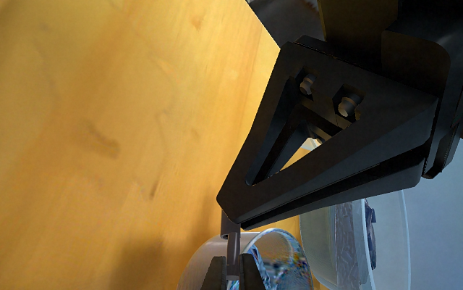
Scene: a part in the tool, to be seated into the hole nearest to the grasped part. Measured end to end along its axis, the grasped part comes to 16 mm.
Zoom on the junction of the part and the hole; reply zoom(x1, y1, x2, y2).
zoom(190, 190, 290, 290)
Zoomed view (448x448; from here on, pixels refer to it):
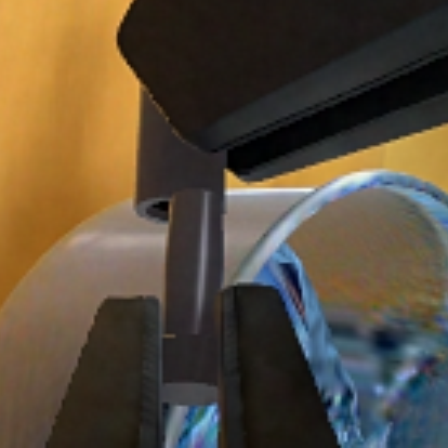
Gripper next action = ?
Swing the part's rear end 5 degrees away from the camera, pivoting on its leading end. Move the part 1.5 mm left and 6.1 mm away from the camera. Then push it straight in.
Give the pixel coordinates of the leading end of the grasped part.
[197, 199]
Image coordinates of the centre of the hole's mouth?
[180, 210]
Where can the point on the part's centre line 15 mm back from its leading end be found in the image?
[189, 381]
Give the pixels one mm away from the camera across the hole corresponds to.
3.5
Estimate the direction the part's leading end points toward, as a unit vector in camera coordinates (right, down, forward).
[0.05, -0.74, 0.67]
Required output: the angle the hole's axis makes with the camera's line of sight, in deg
72 degrees
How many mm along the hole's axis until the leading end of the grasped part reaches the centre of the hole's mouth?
0.9 mm
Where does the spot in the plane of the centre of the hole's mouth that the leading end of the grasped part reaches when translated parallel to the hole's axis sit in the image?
[197, 189]
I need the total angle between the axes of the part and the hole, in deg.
5 degrees
